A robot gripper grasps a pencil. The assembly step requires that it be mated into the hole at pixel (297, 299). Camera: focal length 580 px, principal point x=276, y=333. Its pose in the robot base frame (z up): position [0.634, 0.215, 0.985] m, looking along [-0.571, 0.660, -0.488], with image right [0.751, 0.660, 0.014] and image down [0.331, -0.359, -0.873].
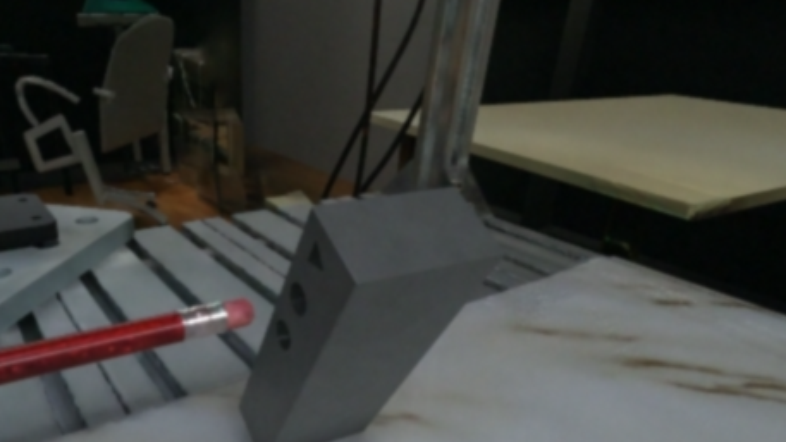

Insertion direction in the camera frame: [0.90, -0.21, 0.39]
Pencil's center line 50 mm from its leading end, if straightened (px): x=42, y=353
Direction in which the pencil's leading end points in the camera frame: [0.84, -0.21, 0.50]
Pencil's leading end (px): x=248, y=310
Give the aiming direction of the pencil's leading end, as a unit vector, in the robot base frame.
[0.28, 0.96, -0.04]
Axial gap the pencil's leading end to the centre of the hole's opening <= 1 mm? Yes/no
No
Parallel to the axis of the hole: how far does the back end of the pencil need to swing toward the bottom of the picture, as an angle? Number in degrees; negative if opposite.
-1
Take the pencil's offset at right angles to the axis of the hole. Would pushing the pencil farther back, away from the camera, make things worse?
Yes
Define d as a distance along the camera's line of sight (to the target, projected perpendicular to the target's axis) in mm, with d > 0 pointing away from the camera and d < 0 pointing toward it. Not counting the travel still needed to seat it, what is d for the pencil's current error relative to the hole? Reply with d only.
7.4
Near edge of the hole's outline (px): x=305, y=298
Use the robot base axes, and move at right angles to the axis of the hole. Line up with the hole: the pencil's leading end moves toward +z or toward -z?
+z
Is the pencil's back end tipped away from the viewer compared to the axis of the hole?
No
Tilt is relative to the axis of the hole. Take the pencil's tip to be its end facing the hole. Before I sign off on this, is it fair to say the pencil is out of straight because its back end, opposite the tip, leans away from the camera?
No
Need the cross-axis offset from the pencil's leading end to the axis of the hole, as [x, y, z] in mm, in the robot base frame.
[5.9, -2.4, 3.8]
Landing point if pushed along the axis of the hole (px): x=286, y=303
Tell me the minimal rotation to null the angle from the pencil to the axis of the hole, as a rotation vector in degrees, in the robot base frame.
[2, -1, -6]
